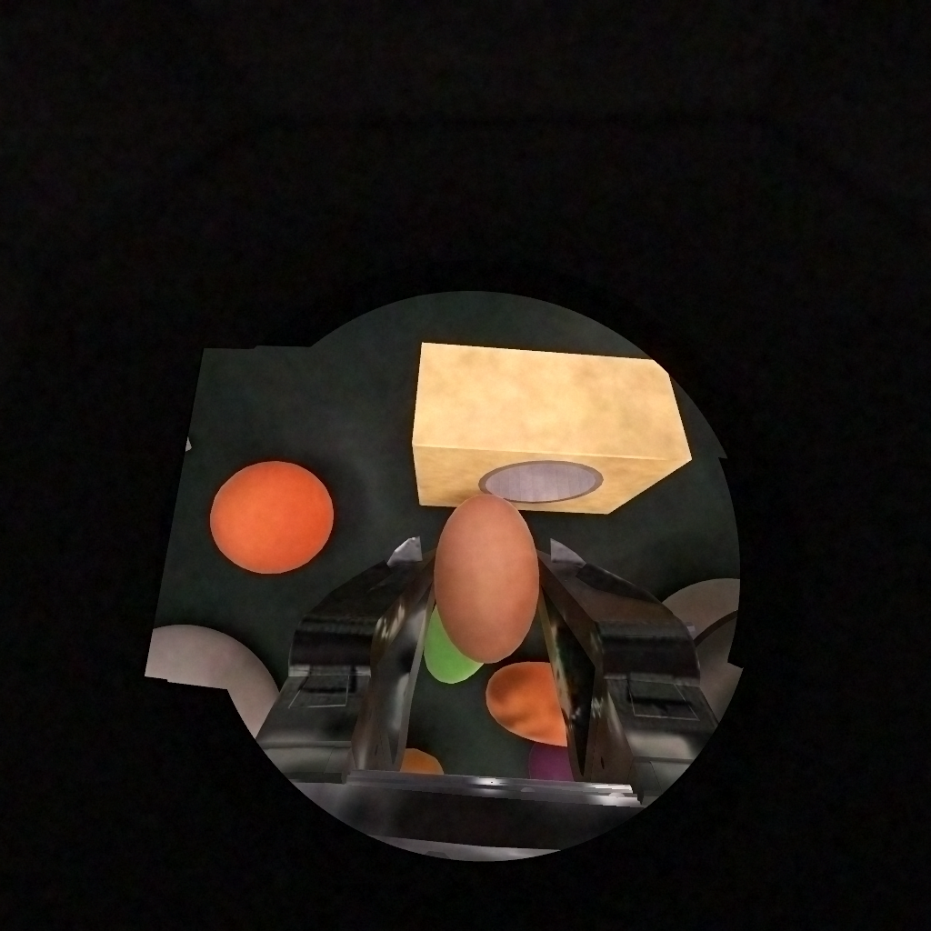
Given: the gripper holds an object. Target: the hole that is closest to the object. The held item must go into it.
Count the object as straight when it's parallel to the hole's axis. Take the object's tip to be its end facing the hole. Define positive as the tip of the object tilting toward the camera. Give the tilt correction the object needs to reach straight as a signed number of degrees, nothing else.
-7

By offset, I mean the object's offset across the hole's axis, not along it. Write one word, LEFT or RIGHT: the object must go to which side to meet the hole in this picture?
RIGHT
